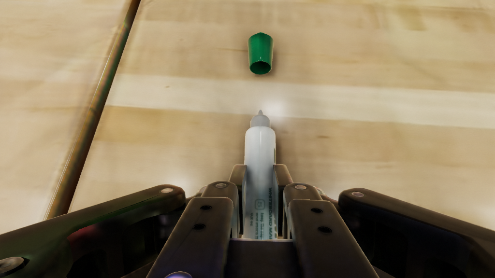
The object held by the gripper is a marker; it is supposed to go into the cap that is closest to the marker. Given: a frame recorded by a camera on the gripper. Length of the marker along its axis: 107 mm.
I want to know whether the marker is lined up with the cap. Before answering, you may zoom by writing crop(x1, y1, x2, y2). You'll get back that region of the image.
crop(210, 30, 360, 180)
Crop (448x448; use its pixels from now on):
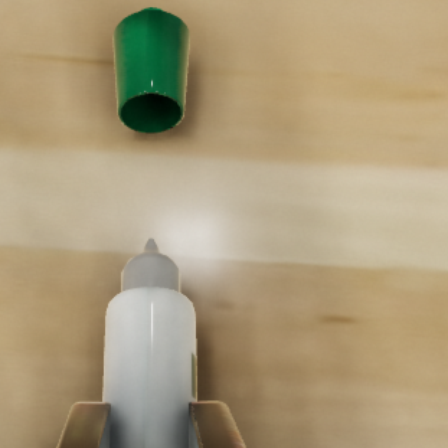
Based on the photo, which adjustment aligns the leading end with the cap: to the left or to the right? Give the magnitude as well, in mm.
0 mm
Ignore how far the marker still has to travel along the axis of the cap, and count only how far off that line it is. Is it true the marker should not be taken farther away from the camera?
No
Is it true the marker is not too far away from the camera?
Yes
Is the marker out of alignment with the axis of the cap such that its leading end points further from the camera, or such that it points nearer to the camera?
further
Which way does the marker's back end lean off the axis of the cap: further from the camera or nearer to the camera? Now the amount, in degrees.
3° nearer
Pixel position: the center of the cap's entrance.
(150, 113)
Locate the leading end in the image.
(151, 239)
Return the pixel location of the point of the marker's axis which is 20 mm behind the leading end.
(150, 327)
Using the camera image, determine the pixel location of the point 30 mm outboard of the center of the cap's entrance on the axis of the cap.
(149, 230)
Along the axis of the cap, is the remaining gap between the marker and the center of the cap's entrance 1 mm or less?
no
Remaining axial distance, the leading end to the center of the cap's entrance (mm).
33 mm
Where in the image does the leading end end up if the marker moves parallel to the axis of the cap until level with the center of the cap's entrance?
(152, 107)
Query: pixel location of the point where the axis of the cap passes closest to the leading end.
(149, 244)
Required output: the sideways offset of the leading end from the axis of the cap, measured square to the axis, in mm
2
